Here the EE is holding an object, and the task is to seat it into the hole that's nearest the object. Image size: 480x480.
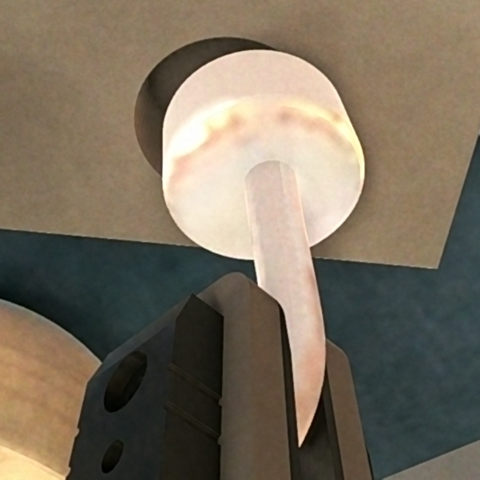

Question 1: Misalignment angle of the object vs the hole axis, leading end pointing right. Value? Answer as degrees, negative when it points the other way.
-4
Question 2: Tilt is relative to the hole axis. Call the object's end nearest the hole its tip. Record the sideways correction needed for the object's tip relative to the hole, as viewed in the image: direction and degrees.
Right, 4°
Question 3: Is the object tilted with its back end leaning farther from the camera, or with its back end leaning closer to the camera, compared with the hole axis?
Farther
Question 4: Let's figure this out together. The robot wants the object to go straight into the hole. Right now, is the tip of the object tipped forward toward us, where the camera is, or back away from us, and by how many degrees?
Forward toward us, 5 degrees.
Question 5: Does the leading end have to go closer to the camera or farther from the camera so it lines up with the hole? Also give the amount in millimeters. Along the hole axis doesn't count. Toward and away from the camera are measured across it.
0.6 mm farther
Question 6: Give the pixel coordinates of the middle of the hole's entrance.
(226, 123)
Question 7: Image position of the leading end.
(253, 125)
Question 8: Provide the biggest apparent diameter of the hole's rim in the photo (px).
185
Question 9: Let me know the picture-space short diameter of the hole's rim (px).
162
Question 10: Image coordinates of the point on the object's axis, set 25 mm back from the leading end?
(272, 224)
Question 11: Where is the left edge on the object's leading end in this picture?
(164, 131)
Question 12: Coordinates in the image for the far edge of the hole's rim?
(229, 200)
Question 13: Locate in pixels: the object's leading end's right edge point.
(341, 120)
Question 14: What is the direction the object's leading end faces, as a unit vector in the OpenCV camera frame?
[-0.10, -0.48, 0.87]
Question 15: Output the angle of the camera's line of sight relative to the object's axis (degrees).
34
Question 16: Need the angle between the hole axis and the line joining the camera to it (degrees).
28
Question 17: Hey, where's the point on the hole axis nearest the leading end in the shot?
(226, 129)
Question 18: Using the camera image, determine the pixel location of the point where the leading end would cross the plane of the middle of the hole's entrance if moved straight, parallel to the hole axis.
(253, 119)
